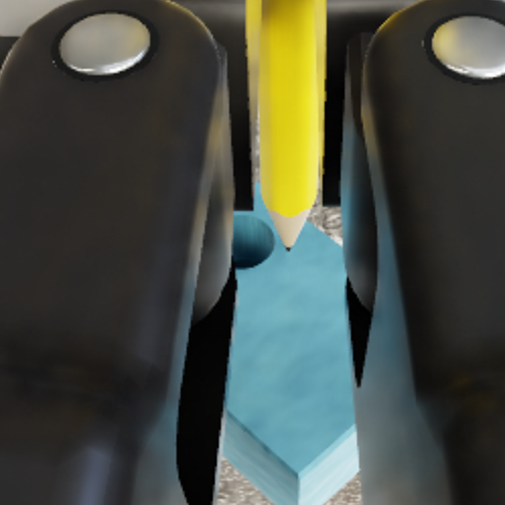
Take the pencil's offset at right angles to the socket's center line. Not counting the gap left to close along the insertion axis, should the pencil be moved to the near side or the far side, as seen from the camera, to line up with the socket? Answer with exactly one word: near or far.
far
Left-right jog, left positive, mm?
8 mm
